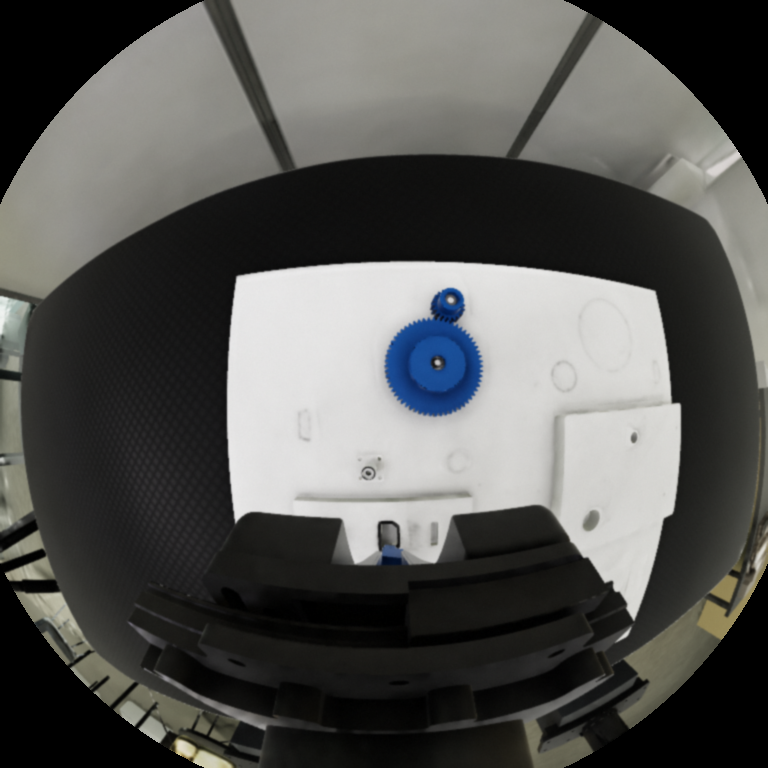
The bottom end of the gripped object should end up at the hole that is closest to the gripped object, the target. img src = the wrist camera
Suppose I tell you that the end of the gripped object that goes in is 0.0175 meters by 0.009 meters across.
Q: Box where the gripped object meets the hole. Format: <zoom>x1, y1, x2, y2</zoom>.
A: <zoom>330, 500, 430, 600</zoom>
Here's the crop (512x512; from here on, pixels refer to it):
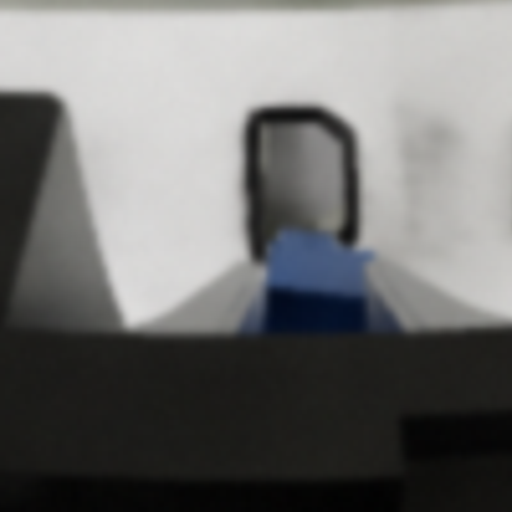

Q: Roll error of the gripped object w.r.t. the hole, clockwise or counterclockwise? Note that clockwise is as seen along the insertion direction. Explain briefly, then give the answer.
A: Across its leading end, its midline runs from [270, 292] to [347, 300]
Matched to the hole, that would run from [270, 297] to [348, 295]
So it's rolled about 9° clockwise
Answer: Clockwise

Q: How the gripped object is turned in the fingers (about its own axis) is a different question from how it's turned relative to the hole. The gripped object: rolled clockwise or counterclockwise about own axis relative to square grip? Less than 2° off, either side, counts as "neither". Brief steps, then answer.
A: Across its leading end, its midline runs from [270, 292] to [347, 300]
Square in the fingers, that would run from [270, 297] to [348, 296]
So it's rolled about 8° clockwise
Answer: Clockwise

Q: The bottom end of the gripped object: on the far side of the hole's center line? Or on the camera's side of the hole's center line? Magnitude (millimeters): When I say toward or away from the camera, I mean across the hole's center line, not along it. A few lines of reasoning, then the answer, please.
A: Leading end at [309, 296], hole at [304, 188]
Gap along the axis ≈ 16.8 mm
Pushed straight in, it lands at [307, 235]
Its miss has a component of 47.2 px away from the camera
Scale that way ≈ 6.86 px/mm
Offset = 47.2 / 6.86 = 6.9 mm
Answer: 6.9 mm to the far side

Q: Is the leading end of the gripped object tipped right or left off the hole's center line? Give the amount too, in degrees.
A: 0°

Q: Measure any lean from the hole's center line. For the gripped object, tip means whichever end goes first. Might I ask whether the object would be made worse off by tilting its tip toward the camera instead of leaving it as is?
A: No

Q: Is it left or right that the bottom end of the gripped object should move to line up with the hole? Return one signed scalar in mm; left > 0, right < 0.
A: 0.4

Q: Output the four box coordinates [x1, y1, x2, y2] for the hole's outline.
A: [262, 122, 344, 252]

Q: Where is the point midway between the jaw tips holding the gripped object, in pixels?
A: [306, 291]

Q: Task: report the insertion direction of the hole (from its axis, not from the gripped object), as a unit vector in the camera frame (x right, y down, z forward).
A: [0.01, 0.09, 1.00]

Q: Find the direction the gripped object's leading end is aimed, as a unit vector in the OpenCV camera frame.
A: [0.01, 0.22, 0.98]
